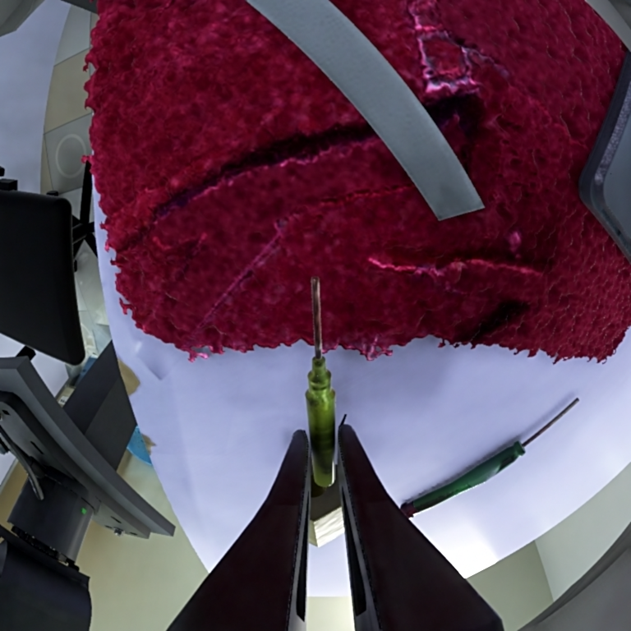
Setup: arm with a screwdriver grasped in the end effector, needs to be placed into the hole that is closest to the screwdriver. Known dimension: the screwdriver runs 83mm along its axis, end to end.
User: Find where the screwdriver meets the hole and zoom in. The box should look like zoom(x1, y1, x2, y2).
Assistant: zoom(260, 420, 380, 540)
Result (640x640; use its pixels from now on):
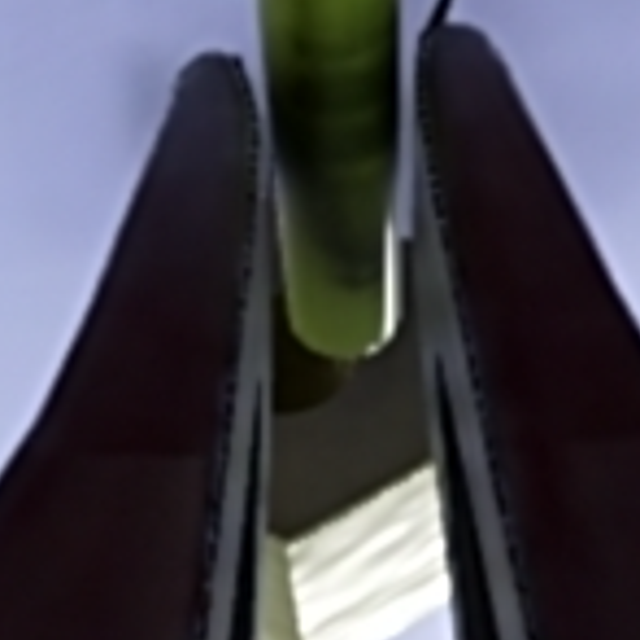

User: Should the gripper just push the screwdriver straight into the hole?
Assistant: Not yet. Swing the screwdriver's rear end 3° toward the viewer, pivoting on its leading end. Shift the screwdriver 5.1 mm to the left and 4.0 mm away from the viewer. Then slide it straight in.

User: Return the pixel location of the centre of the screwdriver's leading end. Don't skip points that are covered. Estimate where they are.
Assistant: [344, 315]

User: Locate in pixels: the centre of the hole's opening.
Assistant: [282, 354]

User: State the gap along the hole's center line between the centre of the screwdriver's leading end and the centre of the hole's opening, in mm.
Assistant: 13.3 mm

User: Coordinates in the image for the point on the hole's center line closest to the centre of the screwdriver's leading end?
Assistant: [272, 276]

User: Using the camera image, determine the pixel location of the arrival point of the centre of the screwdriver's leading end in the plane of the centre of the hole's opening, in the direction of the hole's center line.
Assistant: [349, 390]

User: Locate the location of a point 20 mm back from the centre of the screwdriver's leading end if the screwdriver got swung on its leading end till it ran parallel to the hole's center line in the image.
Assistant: [335, 173]
